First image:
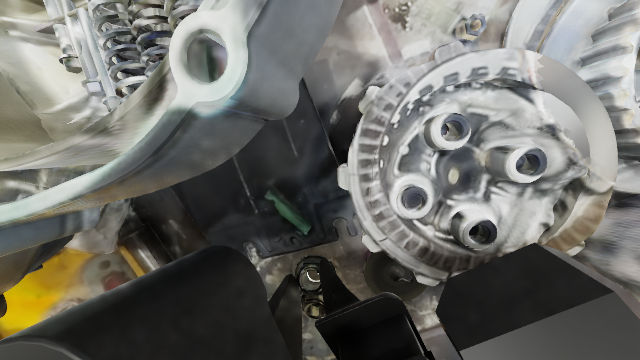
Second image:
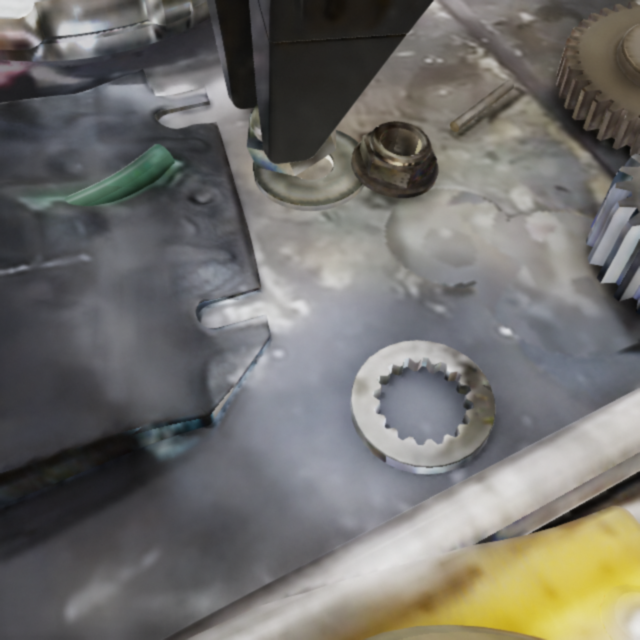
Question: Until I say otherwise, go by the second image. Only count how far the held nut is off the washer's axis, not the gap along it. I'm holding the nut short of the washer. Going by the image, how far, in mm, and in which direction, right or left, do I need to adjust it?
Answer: 3.4 mm, right
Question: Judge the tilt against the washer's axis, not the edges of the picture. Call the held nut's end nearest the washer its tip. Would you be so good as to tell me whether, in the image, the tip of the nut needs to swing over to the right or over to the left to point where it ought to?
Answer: It needs to swing 16° over to the left.
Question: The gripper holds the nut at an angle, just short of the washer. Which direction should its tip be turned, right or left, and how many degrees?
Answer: Left, 16 degrees
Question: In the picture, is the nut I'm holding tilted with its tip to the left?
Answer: No
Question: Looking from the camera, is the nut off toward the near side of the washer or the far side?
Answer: Far side
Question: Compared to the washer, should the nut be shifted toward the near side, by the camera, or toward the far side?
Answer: Toward the near side, 0.6 mm.
